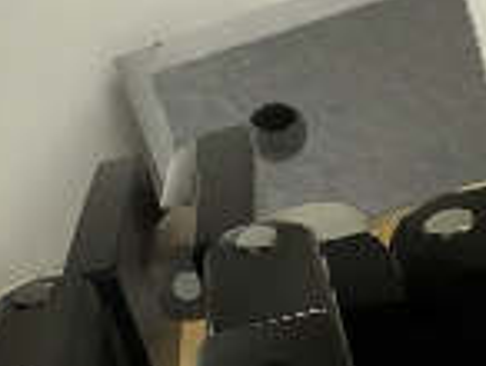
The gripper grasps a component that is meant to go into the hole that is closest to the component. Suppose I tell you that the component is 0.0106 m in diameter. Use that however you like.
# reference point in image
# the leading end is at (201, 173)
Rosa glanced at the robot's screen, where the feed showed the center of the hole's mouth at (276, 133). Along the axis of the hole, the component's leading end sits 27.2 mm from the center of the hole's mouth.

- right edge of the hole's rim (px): (307, 133)
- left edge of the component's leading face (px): (168, 173)
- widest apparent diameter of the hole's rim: 62 px
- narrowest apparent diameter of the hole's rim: 59 px
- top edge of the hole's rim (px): (276, 103)
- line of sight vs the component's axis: 18 deg
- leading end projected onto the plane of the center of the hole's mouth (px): (207, 131)
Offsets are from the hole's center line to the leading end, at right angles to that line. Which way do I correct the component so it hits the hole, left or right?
right
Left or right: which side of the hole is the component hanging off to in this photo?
left
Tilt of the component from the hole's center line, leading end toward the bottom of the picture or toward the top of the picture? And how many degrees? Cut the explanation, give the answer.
2 deg up
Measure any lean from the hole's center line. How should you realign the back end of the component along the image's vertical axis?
Tilt it up
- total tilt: 2 deg
